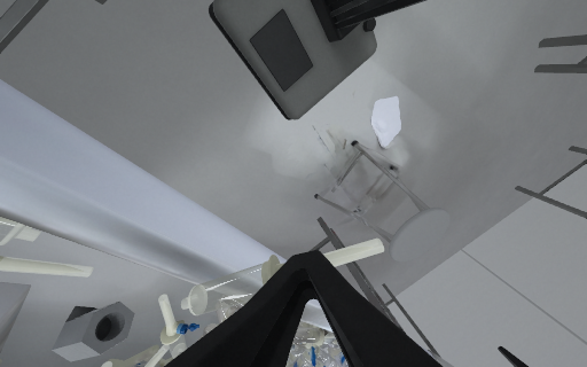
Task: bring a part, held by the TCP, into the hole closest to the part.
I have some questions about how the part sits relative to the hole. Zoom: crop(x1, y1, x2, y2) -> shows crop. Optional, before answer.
crop(10, 67, 310, 367)
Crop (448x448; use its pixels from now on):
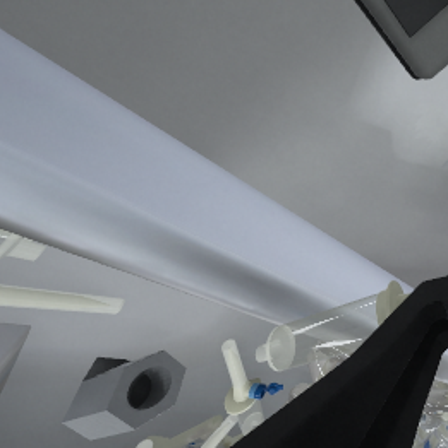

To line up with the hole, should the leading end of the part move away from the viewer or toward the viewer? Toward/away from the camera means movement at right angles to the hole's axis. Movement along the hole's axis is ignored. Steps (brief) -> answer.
Leading end at x=260, y=353, hole at x=150, y=387
Gap along the axis ≈ 75.4 mm
Pushed straight in, it lands at x=131, y=392
Its miss has a component of 20.5 px toward the viewer
Scale that way ≈ 3.22 px/mm
Offset = 20.5 / 3.22 = 6.4 mm
Final answer: Away

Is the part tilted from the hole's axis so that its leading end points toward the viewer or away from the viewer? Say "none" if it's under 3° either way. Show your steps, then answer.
If it were straight, the part would be seen about 37° from end-on
It's seen about 52° from end-on
Its rear end leans 52 - 37 = 15° away from the viewer, so its leading end points toward the viewer
Final answer: Toward

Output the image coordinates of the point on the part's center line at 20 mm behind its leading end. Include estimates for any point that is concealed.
x=317, y=336

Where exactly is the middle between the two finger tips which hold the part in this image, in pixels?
x=445, y=288

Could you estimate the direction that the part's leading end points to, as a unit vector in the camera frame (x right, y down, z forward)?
[-0.94, 0.32, 0.08]
